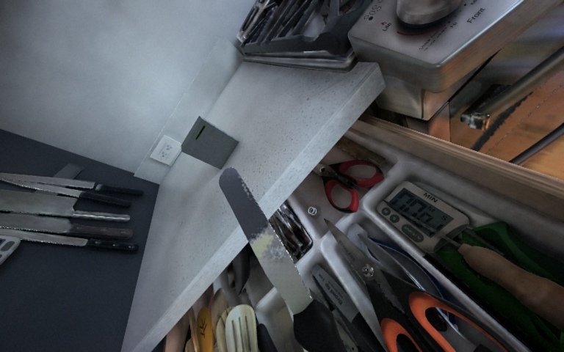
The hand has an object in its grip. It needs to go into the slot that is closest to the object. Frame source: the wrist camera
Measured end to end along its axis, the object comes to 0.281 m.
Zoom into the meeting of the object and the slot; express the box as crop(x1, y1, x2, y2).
crop(160, 110, 310, 260)
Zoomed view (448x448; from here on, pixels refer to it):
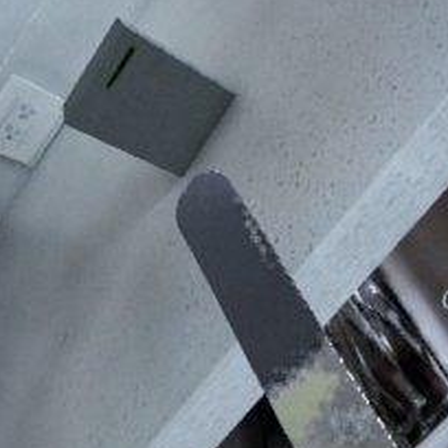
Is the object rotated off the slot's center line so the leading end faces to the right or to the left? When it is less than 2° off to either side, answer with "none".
left
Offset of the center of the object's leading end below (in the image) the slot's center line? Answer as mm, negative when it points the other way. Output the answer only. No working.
+4
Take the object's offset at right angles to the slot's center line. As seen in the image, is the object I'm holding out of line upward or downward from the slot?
downward
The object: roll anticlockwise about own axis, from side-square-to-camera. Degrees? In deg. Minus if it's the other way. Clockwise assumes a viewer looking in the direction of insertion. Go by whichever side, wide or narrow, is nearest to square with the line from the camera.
+34
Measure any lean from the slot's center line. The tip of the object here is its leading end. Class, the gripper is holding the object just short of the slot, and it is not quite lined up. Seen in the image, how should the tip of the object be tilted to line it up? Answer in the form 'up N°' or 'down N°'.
down 26°
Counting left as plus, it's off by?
-3 mm
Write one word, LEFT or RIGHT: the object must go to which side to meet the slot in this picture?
LEFT
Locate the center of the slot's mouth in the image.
(120, 67)
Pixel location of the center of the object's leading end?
(190, 183)
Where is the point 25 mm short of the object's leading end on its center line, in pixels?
(220, 233)
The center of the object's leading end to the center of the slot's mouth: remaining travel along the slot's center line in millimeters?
Unclear from nearly end-on: probably 147 to 184 mm. A look from the side would help.
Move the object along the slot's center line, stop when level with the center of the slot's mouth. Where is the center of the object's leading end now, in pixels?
(127, 73)
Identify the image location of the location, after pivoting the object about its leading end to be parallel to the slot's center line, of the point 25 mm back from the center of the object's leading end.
(207, 212)
